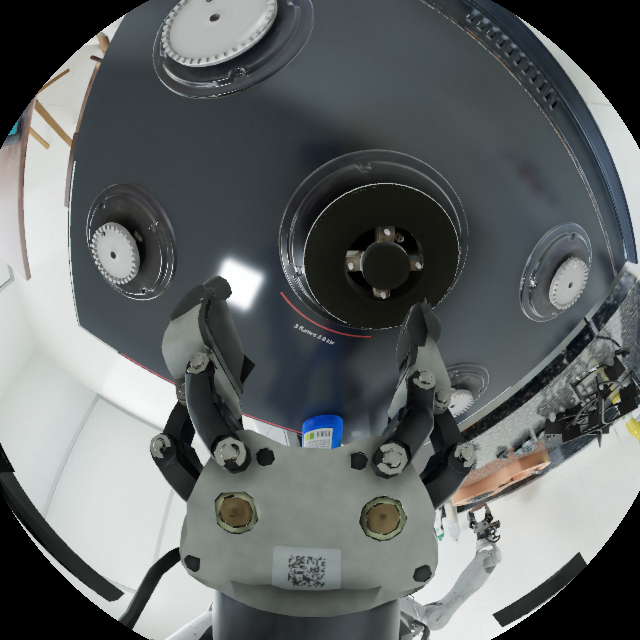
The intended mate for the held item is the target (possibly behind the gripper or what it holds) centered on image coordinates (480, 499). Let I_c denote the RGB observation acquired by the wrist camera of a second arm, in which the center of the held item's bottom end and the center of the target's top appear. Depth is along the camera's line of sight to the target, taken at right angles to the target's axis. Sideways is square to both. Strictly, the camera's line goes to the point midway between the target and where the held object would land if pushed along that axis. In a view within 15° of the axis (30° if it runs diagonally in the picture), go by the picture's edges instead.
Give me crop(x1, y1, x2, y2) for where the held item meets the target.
crop(440, 450, 540, 550)
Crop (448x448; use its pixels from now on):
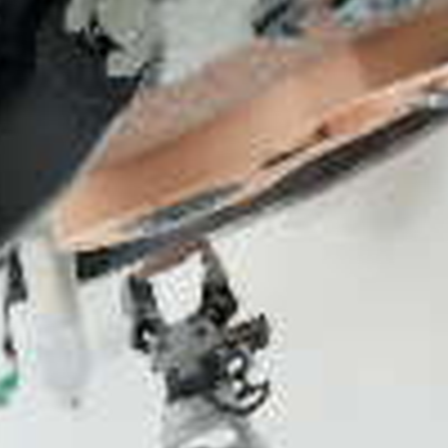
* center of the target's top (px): (180, 223)
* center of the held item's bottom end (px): (169, 257)
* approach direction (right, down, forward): [0.03, -0.60, 0.80]
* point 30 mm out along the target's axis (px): (186, 250)
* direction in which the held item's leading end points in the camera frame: [-0.30, -0.71, 0.64]
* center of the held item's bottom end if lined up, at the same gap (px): (186, 251)
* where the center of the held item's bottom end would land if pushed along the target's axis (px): (163, 229)

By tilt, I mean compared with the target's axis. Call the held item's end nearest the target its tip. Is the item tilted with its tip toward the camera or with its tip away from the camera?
It's tilted 20° with its tip toward the camera.

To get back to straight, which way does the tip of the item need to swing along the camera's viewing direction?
Away from the camera

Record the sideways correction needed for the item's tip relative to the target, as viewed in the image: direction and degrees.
Right, 11°

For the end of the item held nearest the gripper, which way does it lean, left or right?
right
